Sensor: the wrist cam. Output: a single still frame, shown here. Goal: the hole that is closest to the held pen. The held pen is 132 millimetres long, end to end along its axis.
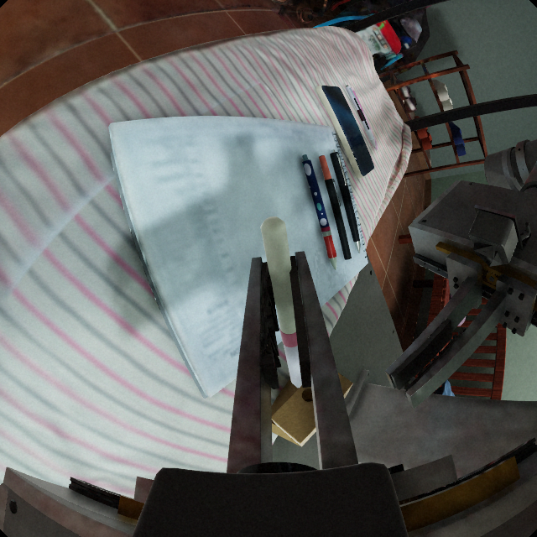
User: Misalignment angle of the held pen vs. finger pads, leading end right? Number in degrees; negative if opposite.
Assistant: 0
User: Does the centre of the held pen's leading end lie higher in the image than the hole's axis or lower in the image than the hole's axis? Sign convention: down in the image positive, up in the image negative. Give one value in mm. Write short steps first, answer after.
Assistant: Leading end at (298, 386), hole at (309, 395)
Gap along the axis ≈ 20.3 mm
Pushed straight in, it lands at (299, 393)
Its miss has a component of 2.8 px up in the image
Scale that way ≈ 1.2 px/mm
Offset = 2.8 / 1.2 = 2.3 mm
So: -2.3
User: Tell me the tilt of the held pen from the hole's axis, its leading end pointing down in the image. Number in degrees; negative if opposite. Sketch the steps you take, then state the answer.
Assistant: Leading end at (298, 386)
50 mm back along its center line: (293, 351)
If it were straight, that would be at (295, 360)
The difference has a component of 9.5 px up in the image
At about 1.66 px/mm, that's 9.5 / 1.66 = 5.7 mm
Its tail end leans asin(5.7 / 50) = 7° that way, so its leading end points down in the image
So: 7
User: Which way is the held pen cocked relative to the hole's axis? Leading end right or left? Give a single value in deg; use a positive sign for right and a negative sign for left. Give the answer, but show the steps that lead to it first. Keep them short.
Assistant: Leading end at (298, 386)
50 mm back along its center line: (293, 351)
If it were straight, that would be at (295, 360)
The difference has a component of 1.7 px left
At about 1.84 px/mm, that's 1.7 / 1.84 = 0.9 mm
Its tail end leans asin(0.9 / 50) = 1° that way, so its leading end points right
So: 1
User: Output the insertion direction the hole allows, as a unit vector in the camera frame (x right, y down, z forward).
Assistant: [0.13, 0.67, 0.73]
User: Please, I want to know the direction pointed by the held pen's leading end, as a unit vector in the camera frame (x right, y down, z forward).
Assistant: [0.15, 0.75, 0.65]
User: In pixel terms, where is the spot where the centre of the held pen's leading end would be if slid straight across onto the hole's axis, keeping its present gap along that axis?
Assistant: (309, 388)
